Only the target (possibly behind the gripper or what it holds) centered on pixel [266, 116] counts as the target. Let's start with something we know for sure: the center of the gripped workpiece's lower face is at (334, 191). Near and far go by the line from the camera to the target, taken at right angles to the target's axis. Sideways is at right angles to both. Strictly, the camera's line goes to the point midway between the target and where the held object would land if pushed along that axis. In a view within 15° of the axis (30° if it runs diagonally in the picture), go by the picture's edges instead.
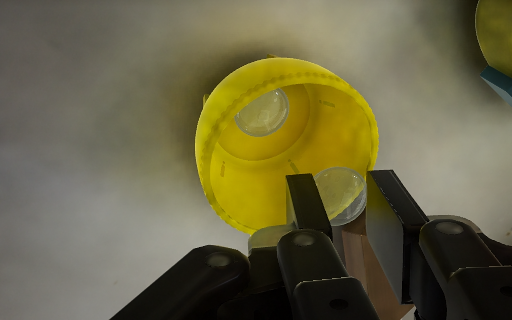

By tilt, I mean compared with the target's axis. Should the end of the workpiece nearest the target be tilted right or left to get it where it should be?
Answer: left

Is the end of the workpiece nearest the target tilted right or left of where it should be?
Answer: right

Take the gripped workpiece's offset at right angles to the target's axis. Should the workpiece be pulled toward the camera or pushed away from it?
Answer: pulled

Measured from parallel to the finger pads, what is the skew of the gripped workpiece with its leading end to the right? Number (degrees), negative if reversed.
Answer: 0
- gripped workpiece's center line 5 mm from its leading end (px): (337, 201)
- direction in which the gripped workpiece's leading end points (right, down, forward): [-0.08, -0.56, 0.82]
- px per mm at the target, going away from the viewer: 2.5
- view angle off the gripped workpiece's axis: 39°
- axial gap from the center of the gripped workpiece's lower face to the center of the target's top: 39.7 mm
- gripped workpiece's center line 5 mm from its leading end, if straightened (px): (341, 200)
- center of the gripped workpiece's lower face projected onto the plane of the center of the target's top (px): (289, 129)
